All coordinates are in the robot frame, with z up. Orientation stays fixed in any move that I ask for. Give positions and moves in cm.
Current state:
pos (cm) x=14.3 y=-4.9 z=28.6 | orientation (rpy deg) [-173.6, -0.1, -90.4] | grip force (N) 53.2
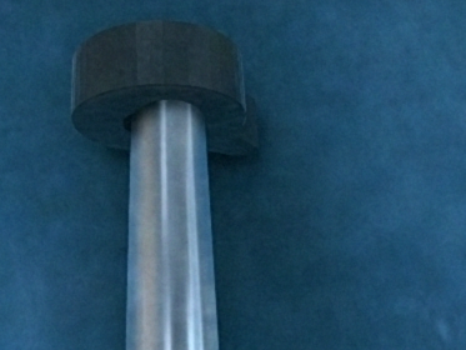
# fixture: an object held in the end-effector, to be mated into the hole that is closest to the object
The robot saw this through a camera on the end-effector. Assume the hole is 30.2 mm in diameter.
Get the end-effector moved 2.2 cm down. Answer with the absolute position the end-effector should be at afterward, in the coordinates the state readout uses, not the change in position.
x=14.3 y=-4.9 z=26.4
